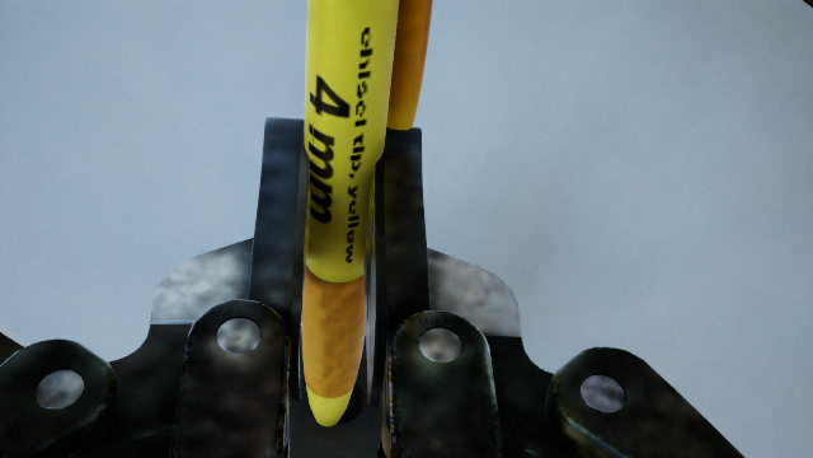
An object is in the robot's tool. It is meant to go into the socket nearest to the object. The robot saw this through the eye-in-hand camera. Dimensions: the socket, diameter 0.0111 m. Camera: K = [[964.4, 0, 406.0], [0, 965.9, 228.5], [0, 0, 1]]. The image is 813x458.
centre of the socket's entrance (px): [338, 399]
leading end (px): [327, 416]
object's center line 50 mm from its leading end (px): [337, 258]
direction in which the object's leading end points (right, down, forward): [-0.09, 0.67, 0.74]
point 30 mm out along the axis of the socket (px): [344, 313]
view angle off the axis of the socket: 31°
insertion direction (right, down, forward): [-0.09, 0.66, 0.75]
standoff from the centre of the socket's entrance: 0.7 mm
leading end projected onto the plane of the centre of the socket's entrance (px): [327, 418]

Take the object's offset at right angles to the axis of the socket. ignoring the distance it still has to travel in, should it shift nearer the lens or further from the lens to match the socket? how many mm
further from the lens, 4.5 mm

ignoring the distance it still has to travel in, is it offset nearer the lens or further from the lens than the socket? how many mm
nearer the lens, 4.5 mm

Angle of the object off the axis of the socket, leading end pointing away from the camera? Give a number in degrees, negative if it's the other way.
-1

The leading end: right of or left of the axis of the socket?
left
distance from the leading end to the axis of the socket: 4.9 mm
